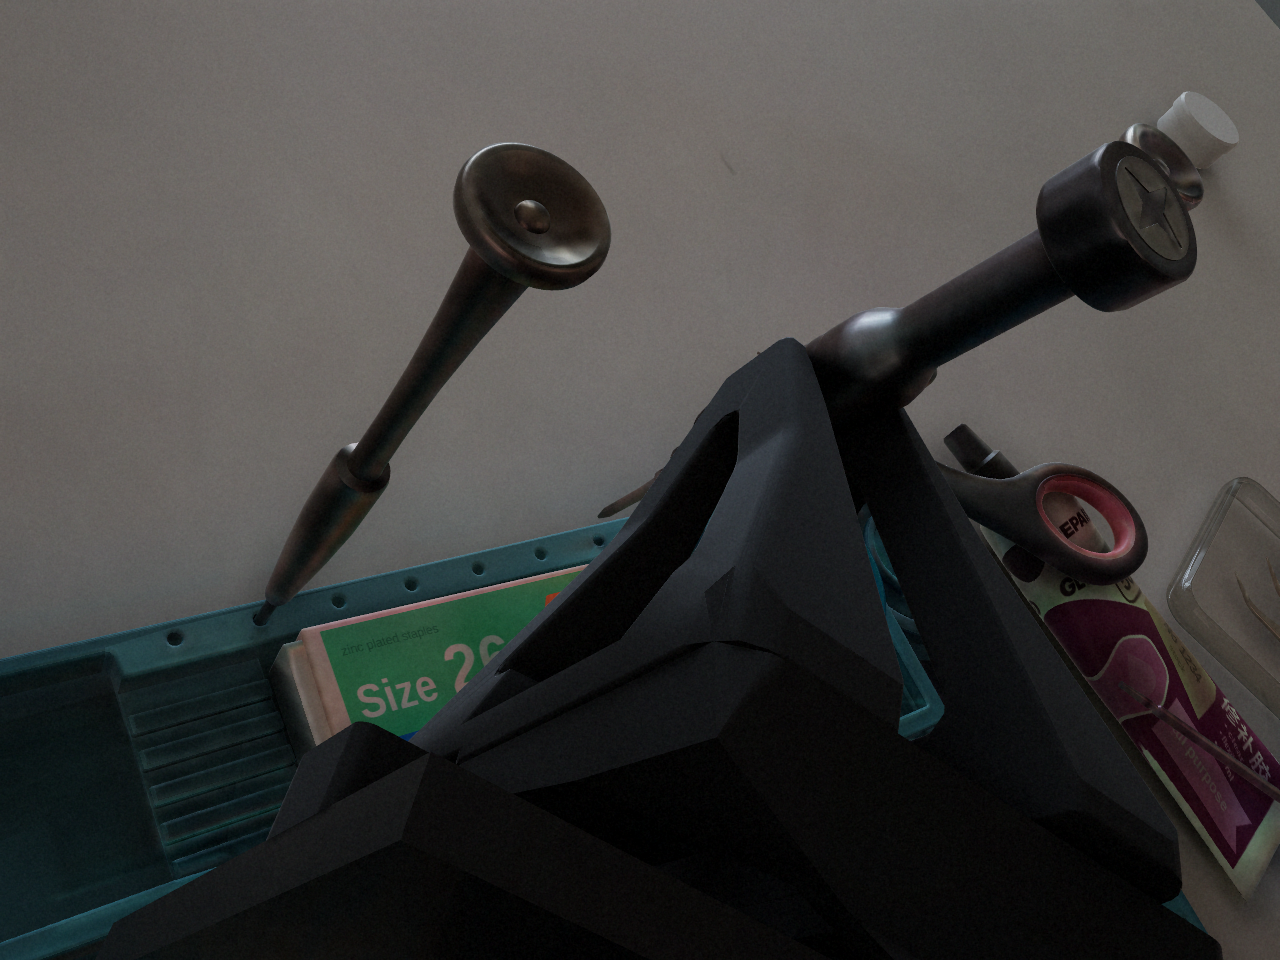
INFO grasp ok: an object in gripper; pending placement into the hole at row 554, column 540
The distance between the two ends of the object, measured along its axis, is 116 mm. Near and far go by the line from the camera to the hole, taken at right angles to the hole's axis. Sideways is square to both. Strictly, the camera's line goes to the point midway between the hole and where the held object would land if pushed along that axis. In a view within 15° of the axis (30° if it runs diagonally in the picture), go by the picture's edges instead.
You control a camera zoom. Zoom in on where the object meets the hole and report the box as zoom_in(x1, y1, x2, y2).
zoom_in(470, 420, 720, 670)
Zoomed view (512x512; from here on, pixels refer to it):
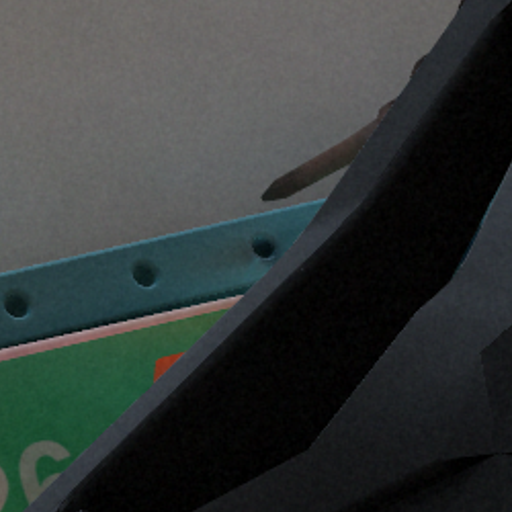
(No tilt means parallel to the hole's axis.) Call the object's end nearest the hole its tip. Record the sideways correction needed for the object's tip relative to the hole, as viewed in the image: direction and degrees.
Right, 13°
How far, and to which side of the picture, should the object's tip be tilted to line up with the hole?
13° to the right
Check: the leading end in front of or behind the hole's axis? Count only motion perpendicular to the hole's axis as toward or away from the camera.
In front
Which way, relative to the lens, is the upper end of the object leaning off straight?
Toward the lens
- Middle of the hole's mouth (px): (145, 274)
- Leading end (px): (263, 198)
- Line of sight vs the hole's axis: 36 degrees
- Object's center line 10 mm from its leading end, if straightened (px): (309, 143)
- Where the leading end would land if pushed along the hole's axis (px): (140, 345)
